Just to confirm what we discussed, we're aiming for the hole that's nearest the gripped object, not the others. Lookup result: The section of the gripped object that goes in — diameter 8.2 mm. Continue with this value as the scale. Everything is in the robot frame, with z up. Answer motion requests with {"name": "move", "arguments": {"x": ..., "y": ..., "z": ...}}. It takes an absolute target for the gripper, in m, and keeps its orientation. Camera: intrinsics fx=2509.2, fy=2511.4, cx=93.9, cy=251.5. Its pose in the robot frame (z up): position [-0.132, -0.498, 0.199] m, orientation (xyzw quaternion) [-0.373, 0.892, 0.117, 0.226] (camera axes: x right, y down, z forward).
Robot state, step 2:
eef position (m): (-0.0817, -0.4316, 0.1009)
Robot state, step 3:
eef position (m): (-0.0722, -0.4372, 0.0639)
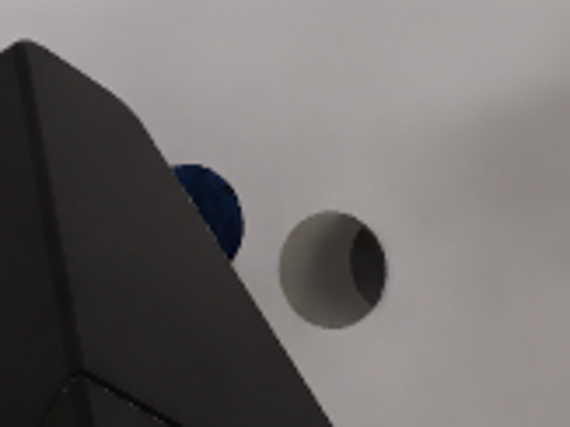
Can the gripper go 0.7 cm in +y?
{"name": "move", "arguments": {"x": -0.0722, "y": -0.4302, "z": 0.0639}}
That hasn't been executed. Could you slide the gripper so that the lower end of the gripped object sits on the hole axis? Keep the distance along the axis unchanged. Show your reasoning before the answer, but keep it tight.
Now at (-0.0722, -0.4372, 0.0639)
Move by (-0.0036, 0.0026, 0.0000)
x: -0.0722 - 0.0036 = -0.0758
y: -0.4372 + 0.0026 = -0.4346
z: 0.0639 + 0.0000 = 0.0639
Final answer: {"name": "move", "arguments": {"x": -0.0758, "y": -0.4346, "z": 0.0639}}
